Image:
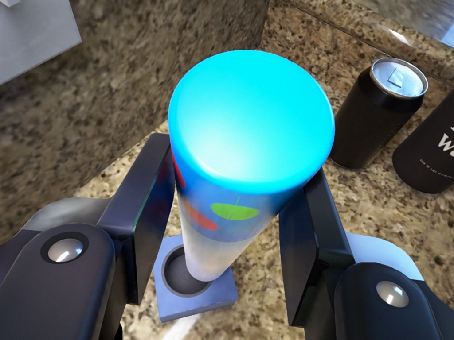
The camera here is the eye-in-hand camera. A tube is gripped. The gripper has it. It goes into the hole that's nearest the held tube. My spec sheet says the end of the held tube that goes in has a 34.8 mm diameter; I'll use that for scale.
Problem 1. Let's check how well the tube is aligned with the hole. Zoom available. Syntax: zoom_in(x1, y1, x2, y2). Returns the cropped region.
zoom_in(120, 170, 280, 330)
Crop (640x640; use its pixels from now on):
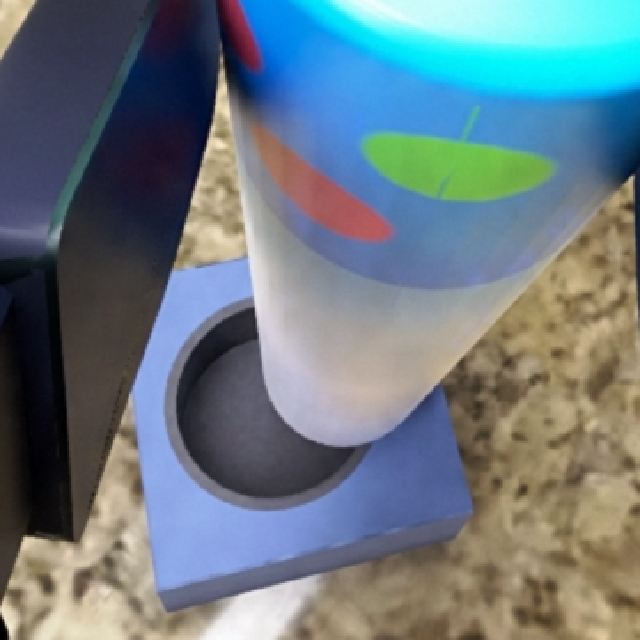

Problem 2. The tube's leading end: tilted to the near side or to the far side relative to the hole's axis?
far side

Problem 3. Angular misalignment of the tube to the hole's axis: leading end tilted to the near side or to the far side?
far side

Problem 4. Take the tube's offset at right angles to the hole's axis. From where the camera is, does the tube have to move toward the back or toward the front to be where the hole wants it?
front

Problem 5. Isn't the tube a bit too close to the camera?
No

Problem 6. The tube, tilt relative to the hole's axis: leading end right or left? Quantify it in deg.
1° right

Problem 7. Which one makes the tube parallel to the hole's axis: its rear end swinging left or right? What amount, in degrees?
1° right
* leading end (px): [345, 360]
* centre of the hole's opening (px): [274, 396]
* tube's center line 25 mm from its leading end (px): [348, 343]
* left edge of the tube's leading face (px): [263, 353]
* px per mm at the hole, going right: 4.7
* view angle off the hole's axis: 15°
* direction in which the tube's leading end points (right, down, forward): [-0.09, 0.40, 0.91]

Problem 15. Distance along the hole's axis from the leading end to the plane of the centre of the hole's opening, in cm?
Can't tell exactly when looking along the axis: roughly 0 to 1.2 cm. A look from the side would settle it.
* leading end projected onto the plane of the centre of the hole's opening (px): [343, 368]
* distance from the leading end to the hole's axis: 1.6 cm
